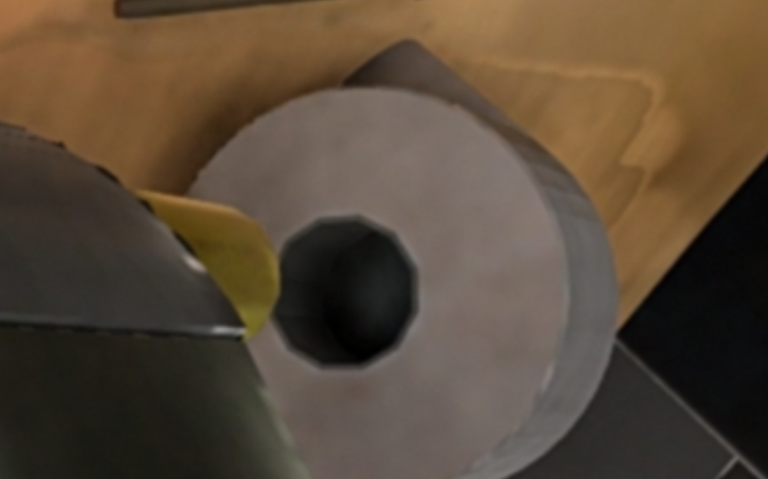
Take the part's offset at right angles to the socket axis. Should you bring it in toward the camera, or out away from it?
Out away from it

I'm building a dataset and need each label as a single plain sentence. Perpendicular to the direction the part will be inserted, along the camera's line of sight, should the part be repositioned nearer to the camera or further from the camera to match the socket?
It should be repositioned further from the camera.

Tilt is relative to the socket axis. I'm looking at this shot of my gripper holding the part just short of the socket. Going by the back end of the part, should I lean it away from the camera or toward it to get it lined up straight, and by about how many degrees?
Toward the camera, 7°

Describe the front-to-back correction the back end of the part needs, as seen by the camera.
Leaning toward the camera

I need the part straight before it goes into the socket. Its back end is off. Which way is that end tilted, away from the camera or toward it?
Away from the camera.
